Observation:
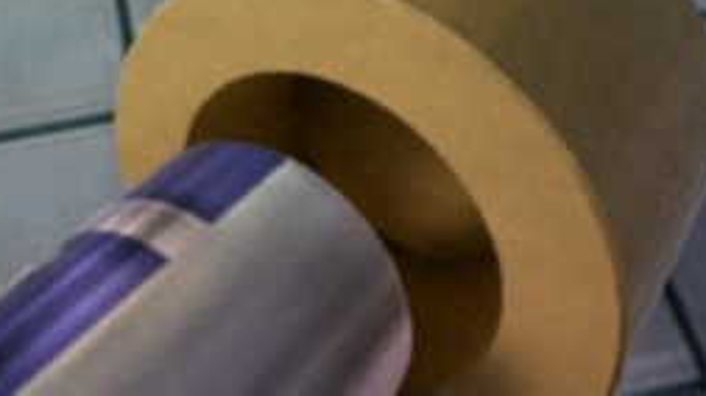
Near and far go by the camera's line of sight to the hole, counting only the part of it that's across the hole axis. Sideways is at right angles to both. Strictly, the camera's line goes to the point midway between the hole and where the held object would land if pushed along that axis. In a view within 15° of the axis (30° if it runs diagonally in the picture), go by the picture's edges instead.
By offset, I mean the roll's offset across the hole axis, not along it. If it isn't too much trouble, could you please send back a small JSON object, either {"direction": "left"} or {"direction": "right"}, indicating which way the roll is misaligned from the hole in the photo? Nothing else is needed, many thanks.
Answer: {"direction": "left"}
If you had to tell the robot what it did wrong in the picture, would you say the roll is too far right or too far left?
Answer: I'd say it's too far left.
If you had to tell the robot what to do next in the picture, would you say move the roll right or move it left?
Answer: I'd say move it right.
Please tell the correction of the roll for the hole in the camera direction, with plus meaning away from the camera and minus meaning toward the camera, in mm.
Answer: -9.2 mm
